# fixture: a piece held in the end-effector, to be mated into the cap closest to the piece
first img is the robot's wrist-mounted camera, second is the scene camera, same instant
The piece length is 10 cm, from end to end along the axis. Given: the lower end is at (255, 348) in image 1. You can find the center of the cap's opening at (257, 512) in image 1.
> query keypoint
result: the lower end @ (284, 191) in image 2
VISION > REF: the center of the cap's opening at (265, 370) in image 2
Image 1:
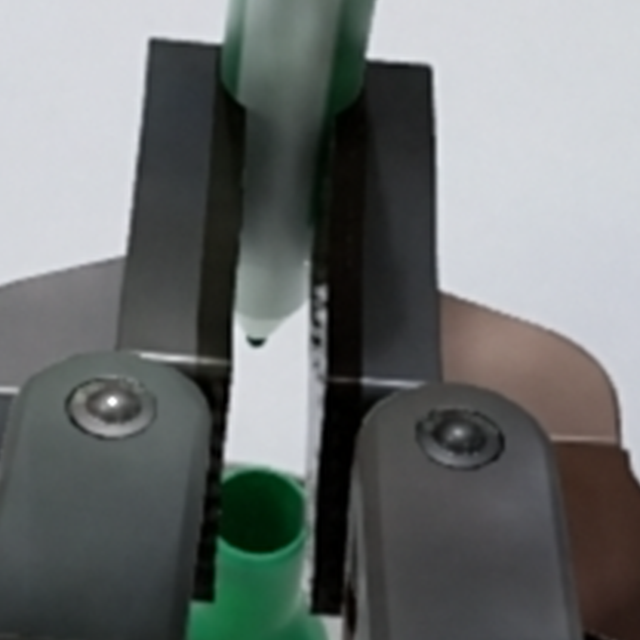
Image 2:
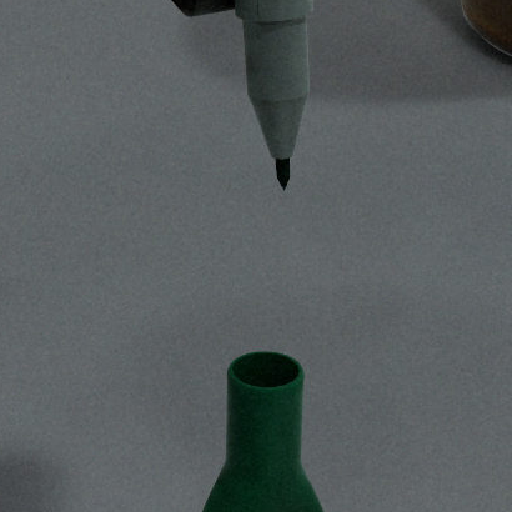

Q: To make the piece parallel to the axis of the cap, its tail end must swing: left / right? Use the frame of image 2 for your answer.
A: right
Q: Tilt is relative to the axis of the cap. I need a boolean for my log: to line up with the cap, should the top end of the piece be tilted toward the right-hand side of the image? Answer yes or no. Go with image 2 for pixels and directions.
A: yes
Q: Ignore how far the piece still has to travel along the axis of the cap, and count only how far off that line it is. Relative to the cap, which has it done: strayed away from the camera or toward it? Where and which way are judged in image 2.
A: away
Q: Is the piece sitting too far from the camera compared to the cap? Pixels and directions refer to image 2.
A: Yes
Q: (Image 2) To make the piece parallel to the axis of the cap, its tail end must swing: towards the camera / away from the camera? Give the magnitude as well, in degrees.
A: towards, 8°
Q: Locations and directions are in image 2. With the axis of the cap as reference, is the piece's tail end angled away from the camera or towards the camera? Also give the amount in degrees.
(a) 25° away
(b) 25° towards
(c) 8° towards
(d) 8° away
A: d
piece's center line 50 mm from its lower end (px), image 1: (295, 45)
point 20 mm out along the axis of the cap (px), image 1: (274, 395)
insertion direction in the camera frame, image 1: [-0.09, 0.64, 0.77]
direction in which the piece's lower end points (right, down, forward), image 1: [-0.08, 0.50, 0.86]
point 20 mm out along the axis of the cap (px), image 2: (269, 243)
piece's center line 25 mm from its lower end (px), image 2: (274, 11)
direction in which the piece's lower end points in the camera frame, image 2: [0.06, 0.94, 0.34]
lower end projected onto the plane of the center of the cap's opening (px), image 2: (279, 365)
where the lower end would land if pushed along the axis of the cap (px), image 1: (233, 512)
